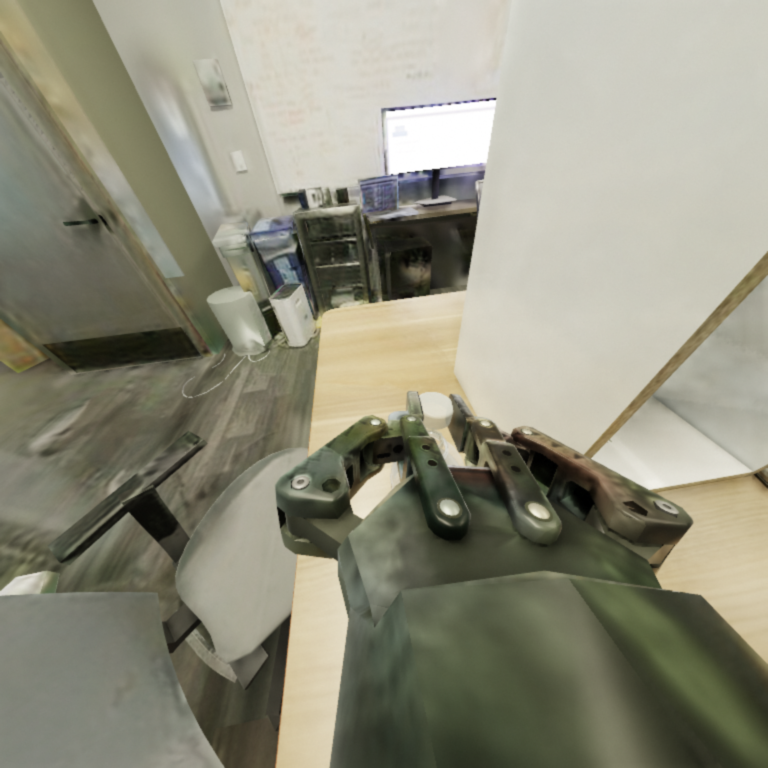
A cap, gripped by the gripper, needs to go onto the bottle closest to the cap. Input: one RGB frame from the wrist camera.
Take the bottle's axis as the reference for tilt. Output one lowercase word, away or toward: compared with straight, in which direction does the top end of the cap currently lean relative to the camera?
away
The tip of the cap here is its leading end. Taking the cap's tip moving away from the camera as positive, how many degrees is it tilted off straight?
-6°
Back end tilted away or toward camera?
away
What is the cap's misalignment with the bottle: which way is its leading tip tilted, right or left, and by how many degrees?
Left, 5 degrees
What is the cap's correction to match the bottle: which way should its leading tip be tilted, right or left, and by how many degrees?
Right, 5 degrees
